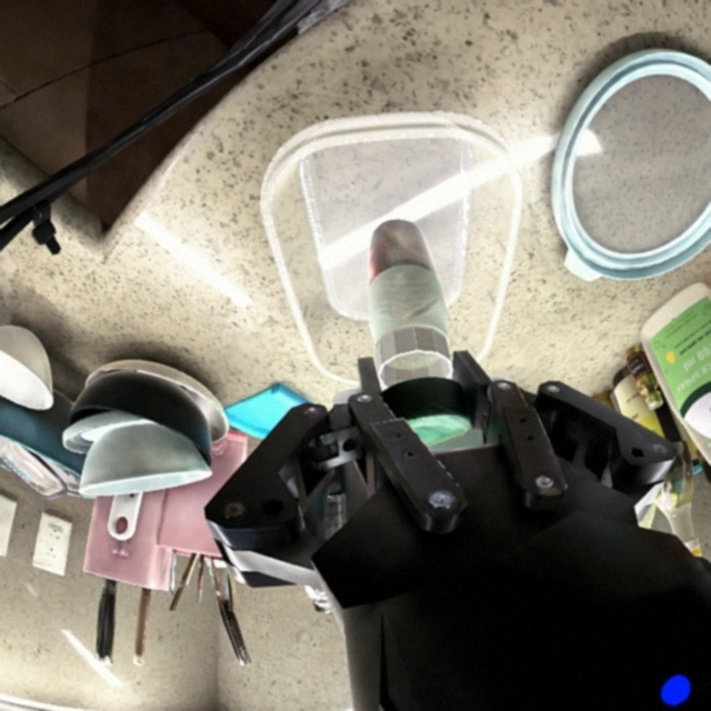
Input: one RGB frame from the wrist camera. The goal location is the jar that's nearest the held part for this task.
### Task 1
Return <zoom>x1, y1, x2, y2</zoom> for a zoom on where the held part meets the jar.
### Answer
<zoom>340, 310, 500, 470</zoom>
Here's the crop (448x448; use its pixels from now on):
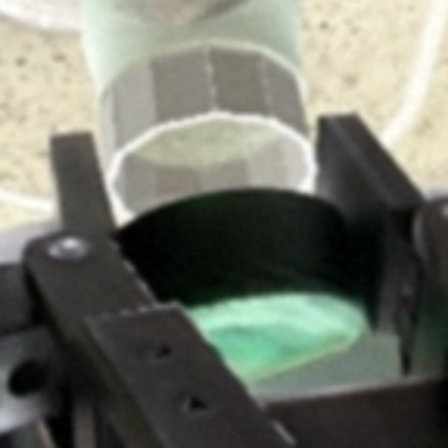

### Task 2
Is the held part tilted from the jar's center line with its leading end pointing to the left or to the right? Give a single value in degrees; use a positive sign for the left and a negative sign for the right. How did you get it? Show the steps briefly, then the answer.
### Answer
Leading end at [221, 249]
10 mm back along its center line: [231, 306]
If it were straight, that would be at [228, 304]
The difference has a component of 2.7 px to the right
At about 6.39 px/mm, that's 2.7 / 6.39 = 0.4 mm
Its rear end leans asin(0.4 / 10) = 2° that way, so its leading end points to the left
Answer: 2

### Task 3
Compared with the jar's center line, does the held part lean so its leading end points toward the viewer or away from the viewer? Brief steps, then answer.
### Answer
Leading end at [221, 249]
10 mm back along its center line: [231, 306]
If it were straight, that would be at [228, 304]
The difference has a component of 2.5 px away from the viewer
At about 2.86 px/mm, that's 2.5 / 2.86 = 0.9 mm
Its rear end leans asin(0.9 / 10) = 5° that way, so its leading end points toward the viewer
Answer: Toward

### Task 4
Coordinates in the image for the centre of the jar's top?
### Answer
[211, 179]

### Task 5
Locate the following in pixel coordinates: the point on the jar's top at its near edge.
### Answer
[202, 114]

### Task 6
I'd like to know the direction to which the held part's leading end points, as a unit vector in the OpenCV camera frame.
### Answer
[-0.07, -0.84, 0.54]

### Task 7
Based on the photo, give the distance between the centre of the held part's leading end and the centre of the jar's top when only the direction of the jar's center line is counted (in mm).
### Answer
13.5 mm

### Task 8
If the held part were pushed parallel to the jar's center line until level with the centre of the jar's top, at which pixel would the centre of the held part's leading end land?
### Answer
[212, 180]
